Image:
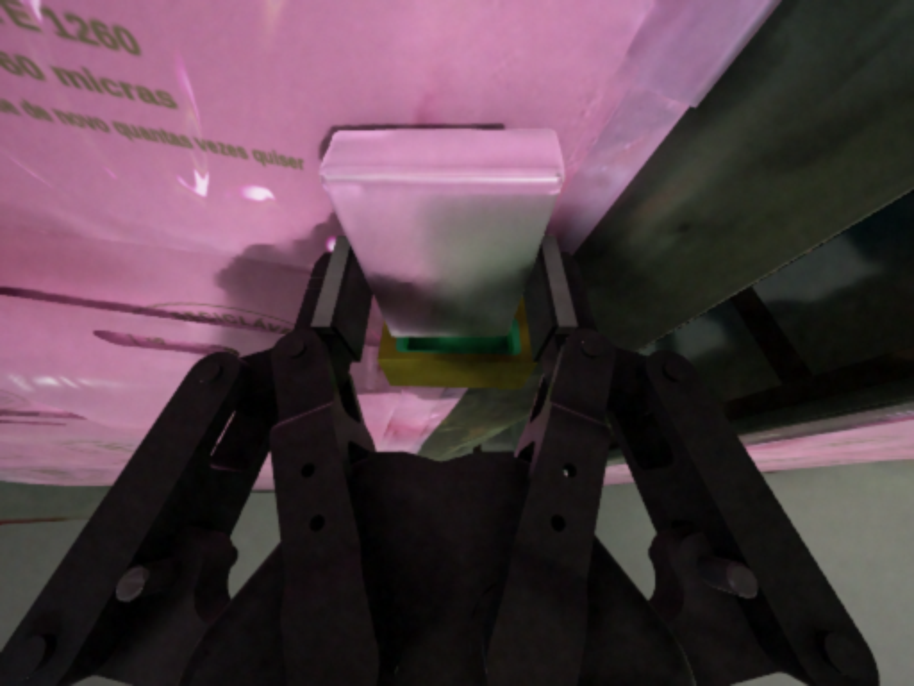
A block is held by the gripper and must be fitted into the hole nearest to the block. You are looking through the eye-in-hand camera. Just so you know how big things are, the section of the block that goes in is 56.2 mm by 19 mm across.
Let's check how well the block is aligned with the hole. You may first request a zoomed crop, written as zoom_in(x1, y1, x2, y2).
zoom_in(240, 60, 590, 410)
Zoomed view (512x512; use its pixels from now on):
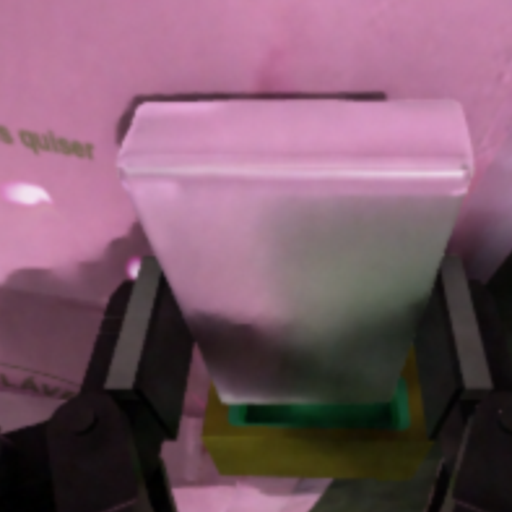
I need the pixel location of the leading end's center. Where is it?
(306, 381)
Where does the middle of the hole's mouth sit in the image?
(319, 400)
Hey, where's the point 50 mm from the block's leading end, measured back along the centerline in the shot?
(301, 270)
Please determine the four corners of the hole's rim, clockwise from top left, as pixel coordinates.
(243, 375), (396, 378), (400, 426), (237, 422)
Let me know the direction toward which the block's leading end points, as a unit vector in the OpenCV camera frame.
[0.00, 0.43, 0.90]
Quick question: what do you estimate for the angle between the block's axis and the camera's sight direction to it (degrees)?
30 degrees
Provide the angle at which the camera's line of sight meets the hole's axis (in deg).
31 degrees
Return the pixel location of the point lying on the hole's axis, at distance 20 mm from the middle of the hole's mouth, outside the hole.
(320, 367)
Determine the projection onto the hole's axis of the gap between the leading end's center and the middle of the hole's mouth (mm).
12.9 mm
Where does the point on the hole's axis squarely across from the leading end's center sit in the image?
(320, 380)
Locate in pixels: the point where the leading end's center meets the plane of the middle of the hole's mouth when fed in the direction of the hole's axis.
(306, 401)
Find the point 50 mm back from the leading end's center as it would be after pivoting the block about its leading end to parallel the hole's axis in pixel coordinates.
(304, 259)
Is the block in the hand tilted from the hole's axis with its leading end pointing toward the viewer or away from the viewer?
away
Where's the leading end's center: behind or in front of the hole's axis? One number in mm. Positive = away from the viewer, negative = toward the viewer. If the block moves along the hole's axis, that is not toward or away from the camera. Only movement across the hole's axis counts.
-0.6
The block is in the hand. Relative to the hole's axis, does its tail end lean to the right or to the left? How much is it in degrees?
left, 1 degree
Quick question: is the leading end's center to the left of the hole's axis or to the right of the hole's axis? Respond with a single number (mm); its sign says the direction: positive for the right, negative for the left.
-4.6
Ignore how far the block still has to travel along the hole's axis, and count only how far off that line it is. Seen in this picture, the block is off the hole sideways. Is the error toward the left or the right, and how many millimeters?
Toward the left, 4.6 mm
